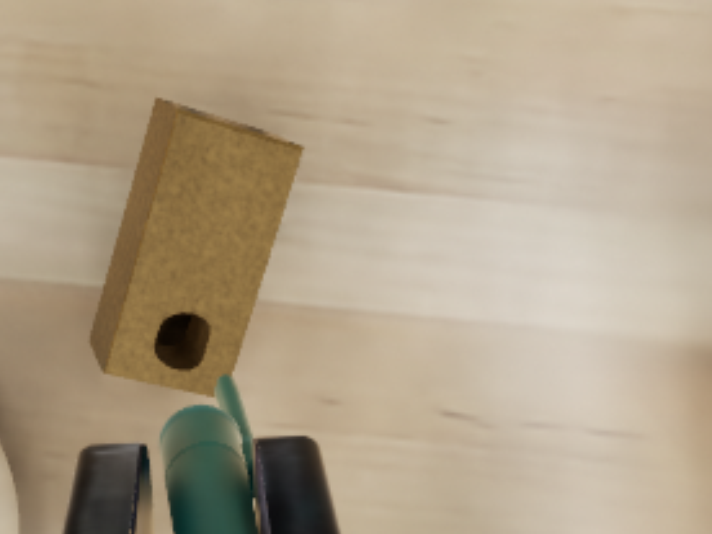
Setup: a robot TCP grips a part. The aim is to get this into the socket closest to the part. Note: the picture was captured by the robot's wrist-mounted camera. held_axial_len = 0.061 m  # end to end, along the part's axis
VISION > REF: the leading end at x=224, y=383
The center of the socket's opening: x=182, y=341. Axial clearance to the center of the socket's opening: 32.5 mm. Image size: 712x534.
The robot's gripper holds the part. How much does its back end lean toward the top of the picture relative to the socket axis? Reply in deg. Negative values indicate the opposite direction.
-2

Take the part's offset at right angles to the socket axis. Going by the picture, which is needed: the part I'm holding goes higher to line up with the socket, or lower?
lower

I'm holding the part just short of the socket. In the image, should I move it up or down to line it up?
down

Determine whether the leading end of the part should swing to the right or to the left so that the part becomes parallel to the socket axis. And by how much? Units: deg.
9 degrees left

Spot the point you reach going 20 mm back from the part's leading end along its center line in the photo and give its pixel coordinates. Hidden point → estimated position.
x=236, y=442

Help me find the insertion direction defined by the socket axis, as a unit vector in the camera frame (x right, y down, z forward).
[-0.26, -0.35, 0.90]

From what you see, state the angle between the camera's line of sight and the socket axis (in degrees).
20

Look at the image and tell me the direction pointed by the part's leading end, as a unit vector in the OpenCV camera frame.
[-0.10, -0.38, 0.92]

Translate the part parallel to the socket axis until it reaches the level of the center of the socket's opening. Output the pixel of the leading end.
x=177, y=320

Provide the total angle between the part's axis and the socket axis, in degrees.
9
